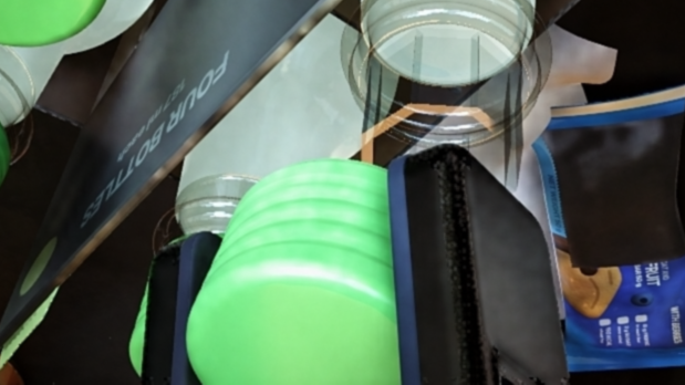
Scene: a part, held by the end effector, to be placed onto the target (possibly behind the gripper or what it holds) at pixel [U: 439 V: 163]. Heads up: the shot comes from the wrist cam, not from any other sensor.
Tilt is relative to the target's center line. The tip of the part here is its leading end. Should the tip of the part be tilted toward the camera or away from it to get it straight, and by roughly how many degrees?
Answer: Toward the camera, 10°

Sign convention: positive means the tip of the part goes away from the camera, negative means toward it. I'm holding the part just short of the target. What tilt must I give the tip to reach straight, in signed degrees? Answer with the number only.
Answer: -10

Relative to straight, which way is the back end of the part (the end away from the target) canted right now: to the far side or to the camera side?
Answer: Camera side

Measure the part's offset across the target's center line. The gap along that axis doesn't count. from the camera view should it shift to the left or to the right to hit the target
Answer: to the right

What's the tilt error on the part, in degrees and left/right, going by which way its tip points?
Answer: 6° right

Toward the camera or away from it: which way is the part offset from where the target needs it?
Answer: Toward

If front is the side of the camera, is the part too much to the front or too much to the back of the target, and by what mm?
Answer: Too much to the front, 4.8 mm.

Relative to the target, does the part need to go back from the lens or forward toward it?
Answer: Back from the lens, 4.8 mm.
